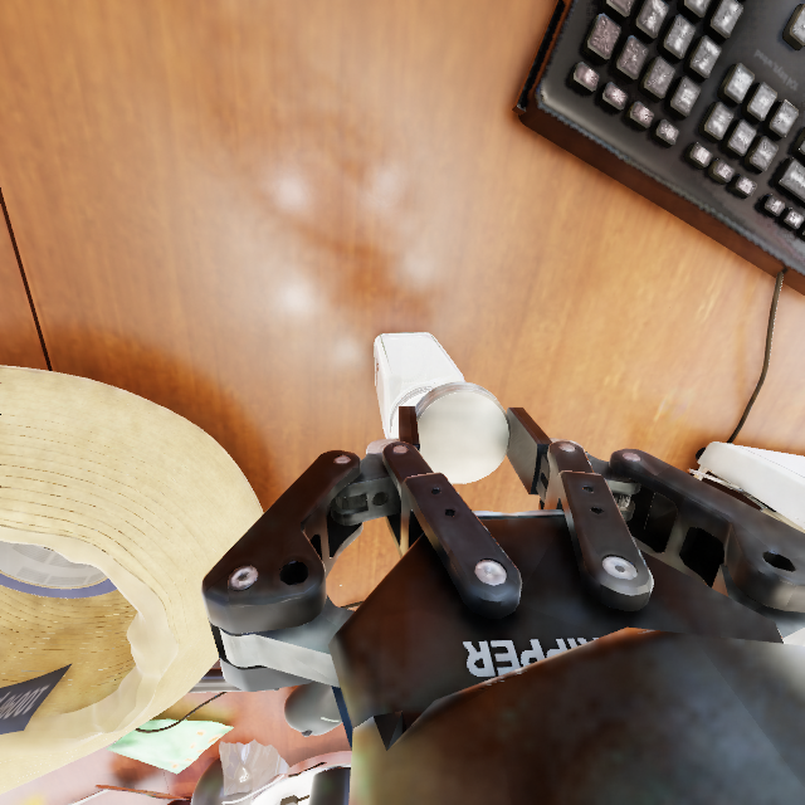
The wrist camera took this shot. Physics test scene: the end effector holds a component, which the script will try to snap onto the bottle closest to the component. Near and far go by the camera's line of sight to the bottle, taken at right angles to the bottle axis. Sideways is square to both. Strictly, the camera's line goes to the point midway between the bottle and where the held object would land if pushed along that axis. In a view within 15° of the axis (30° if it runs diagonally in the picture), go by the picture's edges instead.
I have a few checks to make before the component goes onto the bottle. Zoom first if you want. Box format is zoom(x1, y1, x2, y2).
zoom(380, 350, 570, 540)
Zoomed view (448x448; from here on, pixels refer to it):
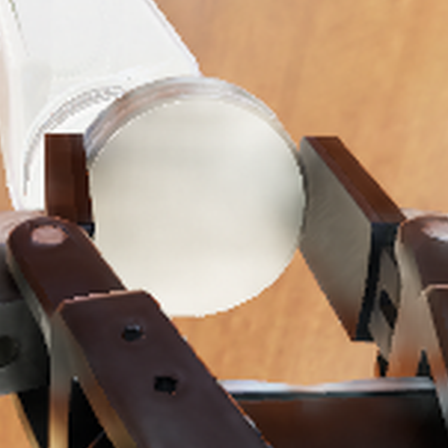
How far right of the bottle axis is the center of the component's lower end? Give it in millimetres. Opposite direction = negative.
+10.1
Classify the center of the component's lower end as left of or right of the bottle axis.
Right
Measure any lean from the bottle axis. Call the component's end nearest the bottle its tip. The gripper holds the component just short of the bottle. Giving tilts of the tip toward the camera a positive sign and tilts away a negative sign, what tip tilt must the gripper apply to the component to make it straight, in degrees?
+12°
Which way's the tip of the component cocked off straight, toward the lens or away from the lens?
Away
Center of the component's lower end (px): (181, 188)
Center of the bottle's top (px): (128, 197)
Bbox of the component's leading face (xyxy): [66, 75, 296, 294]
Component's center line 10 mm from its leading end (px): (191, 205)
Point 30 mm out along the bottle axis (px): (165, 285)
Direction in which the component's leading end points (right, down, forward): [-0.04, -0.25, 0.97]
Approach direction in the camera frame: [-0.13, -0.42, 0.90]
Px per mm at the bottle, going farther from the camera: 4.3
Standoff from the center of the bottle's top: 5.5 mm
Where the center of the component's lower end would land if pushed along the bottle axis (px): (174, 175)
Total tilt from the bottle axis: 12 degrees
